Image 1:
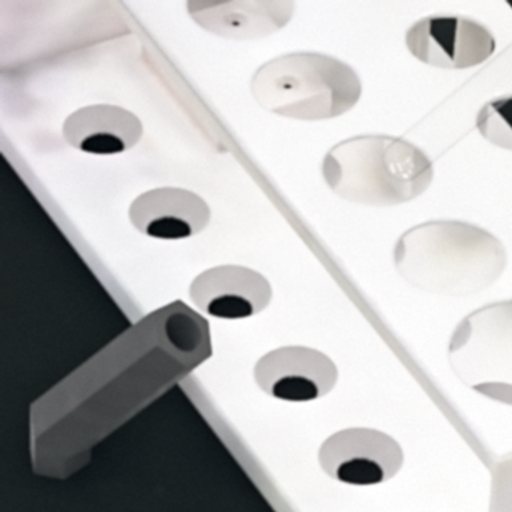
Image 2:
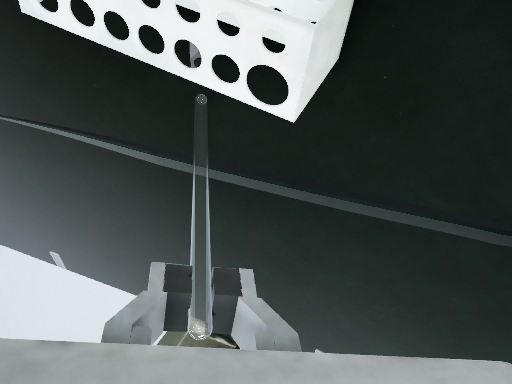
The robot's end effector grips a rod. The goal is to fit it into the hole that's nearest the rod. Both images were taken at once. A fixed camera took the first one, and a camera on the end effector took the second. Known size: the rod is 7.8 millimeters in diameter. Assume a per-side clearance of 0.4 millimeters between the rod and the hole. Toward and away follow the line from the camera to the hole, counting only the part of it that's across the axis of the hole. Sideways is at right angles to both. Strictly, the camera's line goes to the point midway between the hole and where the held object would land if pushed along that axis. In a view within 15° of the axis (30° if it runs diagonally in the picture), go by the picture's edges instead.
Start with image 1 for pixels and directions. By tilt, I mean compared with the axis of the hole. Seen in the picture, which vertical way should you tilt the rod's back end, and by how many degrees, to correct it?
Down, 2°
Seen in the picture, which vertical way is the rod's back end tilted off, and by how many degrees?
Up, 2°
